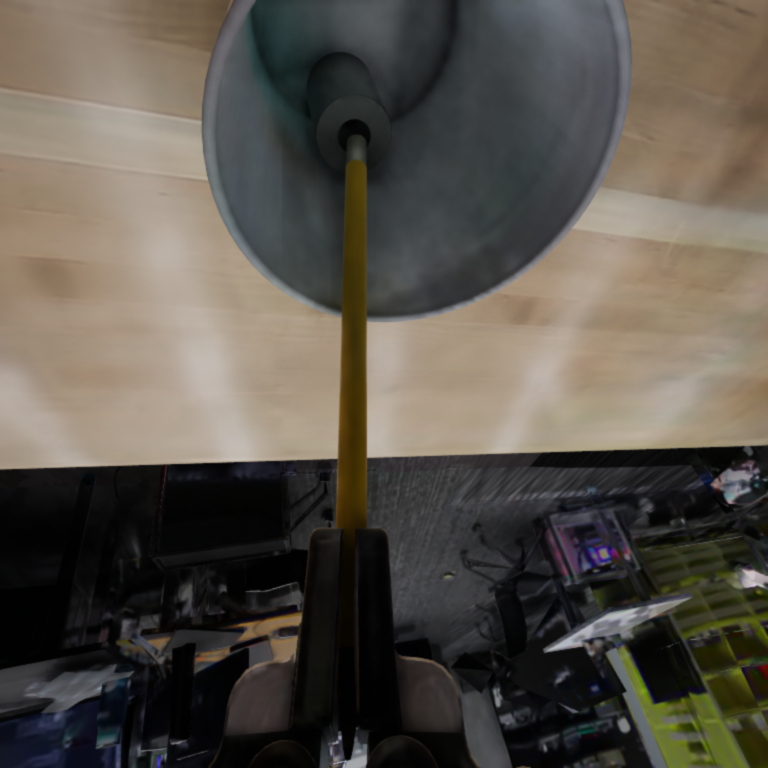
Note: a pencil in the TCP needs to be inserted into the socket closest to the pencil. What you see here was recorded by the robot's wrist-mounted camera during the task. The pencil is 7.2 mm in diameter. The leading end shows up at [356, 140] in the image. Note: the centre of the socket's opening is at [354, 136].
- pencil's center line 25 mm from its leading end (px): [355, 189]
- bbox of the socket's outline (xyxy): [337, 119, 370, 153]
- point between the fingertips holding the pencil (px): [351, 542]
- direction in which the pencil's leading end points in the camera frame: [-0.02, -0.89, 0.45]
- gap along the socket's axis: 3.6 mm
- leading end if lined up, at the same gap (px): [355, 141]
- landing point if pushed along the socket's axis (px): [355, 135]
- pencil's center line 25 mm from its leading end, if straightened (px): [367, 175]
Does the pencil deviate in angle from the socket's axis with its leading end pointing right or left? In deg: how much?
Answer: 11.6° right
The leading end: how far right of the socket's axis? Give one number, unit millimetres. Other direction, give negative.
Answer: 0.5
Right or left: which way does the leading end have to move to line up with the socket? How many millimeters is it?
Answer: 0.5 mm left
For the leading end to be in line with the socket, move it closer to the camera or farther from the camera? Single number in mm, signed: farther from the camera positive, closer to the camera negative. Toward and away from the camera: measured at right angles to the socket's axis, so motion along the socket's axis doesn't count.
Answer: 0.4
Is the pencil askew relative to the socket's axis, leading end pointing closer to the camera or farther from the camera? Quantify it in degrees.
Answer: 9.1° closer
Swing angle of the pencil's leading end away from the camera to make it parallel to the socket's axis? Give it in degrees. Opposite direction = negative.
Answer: 9.1
